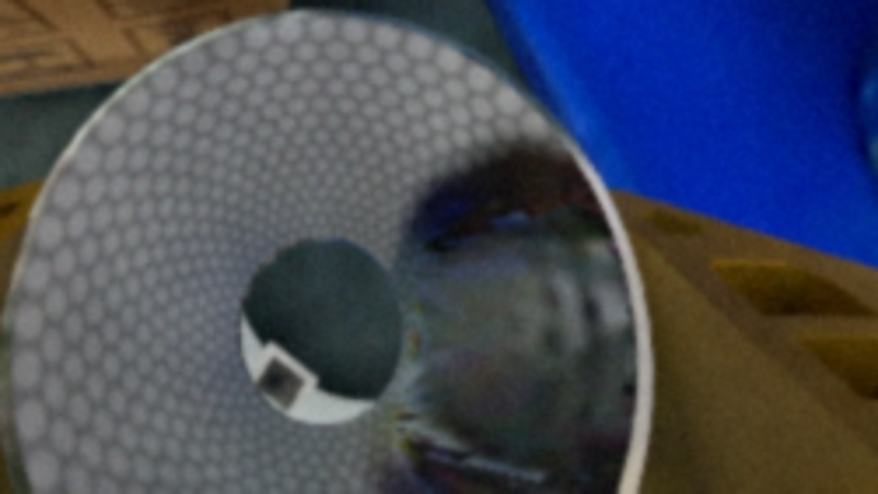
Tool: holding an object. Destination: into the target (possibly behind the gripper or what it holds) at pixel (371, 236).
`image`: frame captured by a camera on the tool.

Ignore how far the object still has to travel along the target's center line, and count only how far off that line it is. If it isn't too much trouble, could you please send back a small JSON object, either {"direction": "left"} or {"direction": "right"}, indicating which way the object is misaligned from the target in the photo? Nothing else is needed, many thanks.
{"direction": "left"}
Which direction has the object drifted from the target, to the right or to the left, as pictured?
It has drifted to the left.
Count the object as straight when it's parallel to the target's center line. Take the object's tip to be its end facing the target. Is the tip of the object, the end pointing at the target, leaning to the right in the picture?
Yes
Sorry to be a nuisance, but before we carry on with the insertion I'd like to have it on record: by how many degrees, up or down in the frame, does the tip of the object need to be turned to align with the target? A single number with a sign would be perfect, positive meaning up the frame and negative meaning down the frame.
+13°
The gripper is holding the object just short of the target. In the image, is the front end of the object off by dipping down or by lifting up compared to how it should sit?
down
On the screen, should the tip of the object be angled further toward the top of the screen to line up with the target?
Yes
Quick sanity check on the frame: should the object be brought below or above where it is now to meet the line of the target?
Above
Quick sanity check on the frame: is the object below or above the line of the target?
Below
